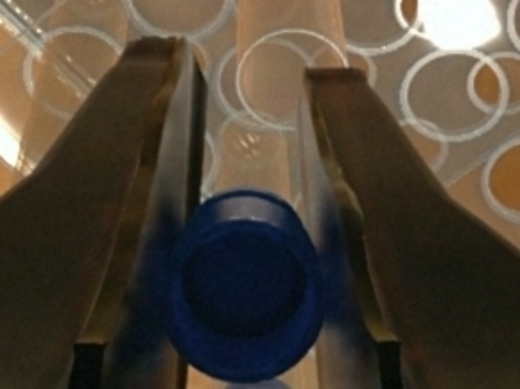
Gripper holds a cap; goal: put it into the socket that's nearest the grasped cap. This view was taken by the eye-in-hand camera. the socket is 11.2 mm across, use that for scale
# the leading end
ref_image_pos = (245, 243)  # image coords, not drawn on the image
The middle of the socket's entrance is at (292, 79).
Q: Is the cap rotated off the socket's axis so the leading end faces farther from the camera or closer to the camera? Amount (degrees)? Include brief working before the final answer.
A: If it were straight, the cap would be seen about 36° from end-on
It's seen about 15° from end-on
Its back end leans 36 - 15 = 21° closer to the camera, so its leading end points farther from the camera
=> 21° farther
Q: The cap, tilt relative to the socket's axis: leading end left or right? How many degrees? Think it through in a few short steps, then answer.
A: Leading end at (245, 243)
10 mm back along its center line: (243, 276)
If it were straight, that would be at (244, 317)
The difference has a component of 0.0 px right
At about 12.2 px/mm, that's 0.0 / 12.2 = 0.0 mm
Its back end leans asin(0.0 / 10) = 0° that way
=> 0°
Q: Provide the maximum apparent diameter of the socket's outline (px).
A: 107
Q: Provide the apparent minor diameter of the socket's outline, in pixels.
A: 93
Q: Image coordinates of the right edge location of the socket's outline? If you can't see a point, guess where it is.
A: (347, 79)
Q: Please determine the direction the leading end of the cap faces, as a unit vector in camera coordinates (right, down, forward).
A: [0.01, -0.03, 1.00]
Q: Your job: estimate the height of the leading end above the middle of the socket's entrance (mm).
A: 28.3
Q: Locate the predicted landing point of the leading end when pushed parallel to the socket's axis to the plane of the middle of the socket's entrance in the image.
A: (247, 81)
